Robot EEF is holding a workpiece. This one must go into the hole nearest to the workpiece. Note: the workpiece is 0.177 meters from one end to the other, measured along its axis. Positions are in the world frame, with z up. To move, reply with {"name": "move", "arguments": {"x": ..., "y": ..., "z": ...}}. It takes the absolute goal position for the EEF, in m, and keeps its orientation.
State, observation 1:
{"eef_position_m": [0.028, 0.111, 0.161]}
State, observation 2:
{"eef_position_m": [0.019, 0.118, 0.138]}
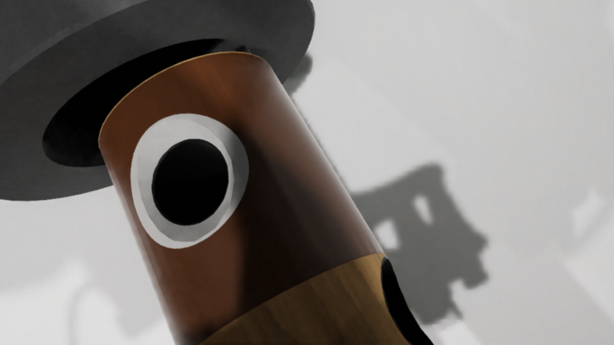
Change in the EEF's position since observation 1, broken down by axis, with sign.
[-0.009, 0.007, -0.023]
